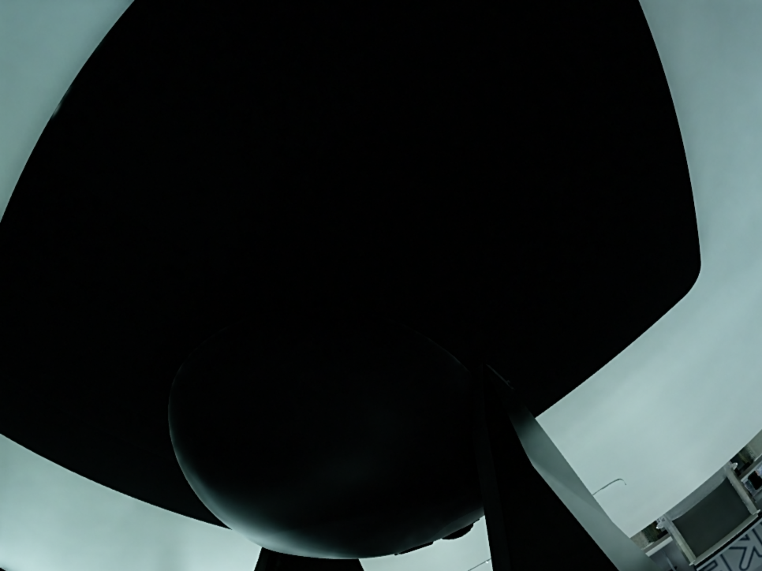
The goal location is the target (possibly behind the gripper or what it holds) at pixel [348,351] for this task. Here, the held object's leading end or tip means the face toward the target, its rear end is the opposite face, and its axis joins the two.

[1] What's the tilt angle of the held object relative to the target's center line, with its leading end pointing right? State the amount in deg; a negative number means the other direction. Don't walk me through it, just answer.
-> +6
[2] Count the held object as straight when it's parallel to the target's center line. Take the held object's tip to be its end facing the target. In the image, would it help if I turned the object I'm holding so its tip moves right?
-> No
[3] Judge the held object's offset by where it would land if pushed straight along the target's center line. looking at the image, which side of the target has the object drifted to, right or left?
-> right
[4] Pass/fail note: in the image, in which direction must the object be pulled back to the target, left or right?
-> Left
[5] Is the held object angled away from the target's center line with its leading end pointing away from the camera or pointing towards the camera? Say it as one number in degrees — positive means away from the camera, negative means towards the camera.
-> -8
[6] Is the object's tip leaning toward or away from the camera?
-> It's leaning toward the camera.
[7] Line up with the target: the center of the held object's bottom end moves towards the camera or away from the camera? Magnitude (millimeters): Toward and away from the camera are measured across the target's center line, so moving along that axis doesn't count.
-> 0 mm
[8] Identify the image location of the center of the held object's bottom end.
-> (369, 416)
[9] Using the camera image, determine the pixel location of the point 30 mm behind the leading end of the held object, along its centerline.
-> (388, 530)
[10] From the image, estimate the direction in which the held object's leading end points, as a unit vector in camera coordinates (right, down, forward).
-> [-0.18, -0.71, 0.68]
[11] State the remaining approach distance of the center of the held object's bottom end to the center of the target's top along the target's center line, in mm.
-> 25 mm
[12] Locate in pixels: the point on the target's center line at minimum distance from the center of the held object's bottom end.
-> (366, 418)
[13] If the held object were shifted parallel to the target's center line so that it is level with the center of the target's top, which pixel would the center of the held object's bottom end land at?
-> (351, 350)
